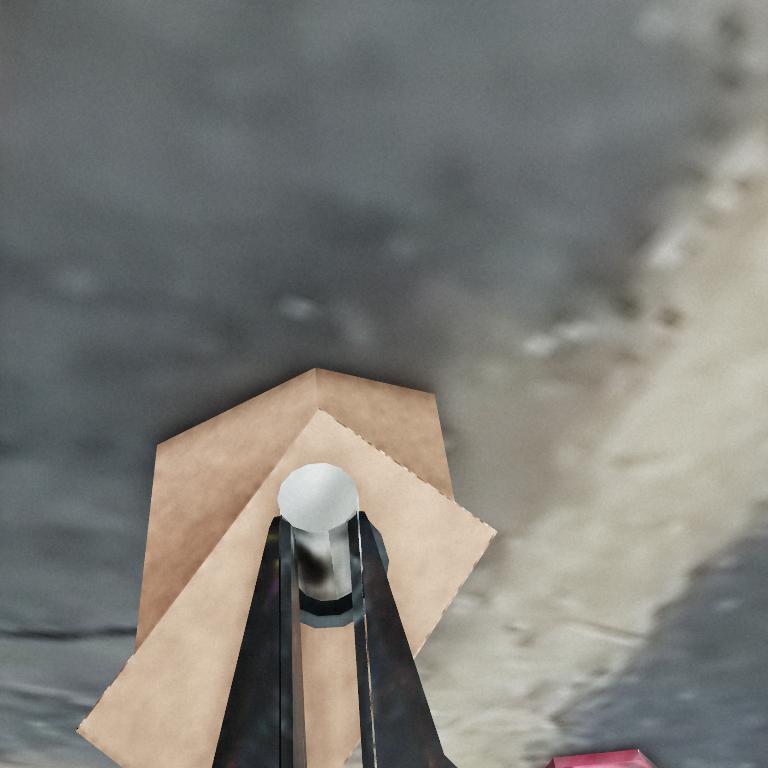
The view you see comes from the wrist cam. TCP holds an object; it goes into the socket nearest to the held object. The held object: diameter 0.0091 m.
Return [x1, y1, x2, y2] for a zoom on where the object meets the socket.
[180, 460, 420, 700]
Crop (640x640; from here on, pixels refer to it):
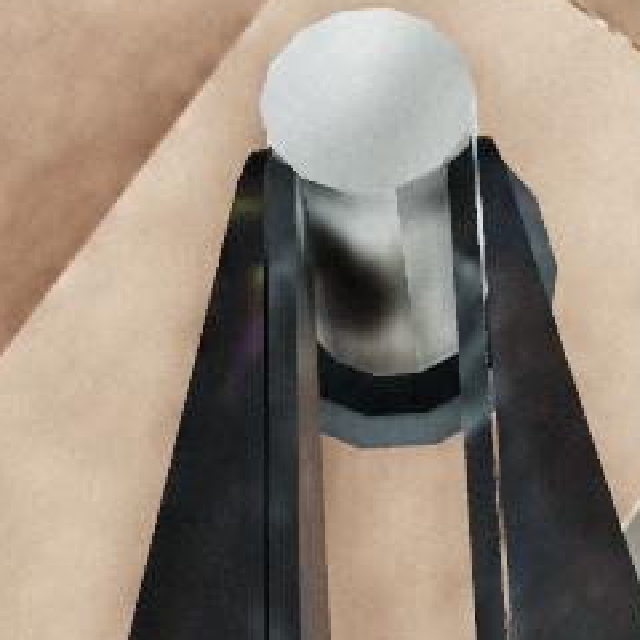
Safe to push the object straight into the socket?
Not yet. Swing the object's back end 4 degrees right and 21 degrees toward the bottom of the picture, pivoting on its leading end. Shift the object 2.2 mm toward the top of the picture. Then slide it straight in.
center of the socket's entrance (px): [390, 278]
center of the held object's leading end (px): [394, 289]
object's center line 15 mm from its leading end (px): [372, 130]
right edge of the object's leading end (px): [489, 286]
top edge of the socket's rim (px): [392, 142]
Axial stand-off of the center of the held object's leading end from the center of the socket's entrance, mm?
Can't tell exactly from nearly end-on: about 8 to 23 mm. A side view would settle it.
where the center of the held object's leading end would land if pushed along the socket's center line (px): [394, 318]
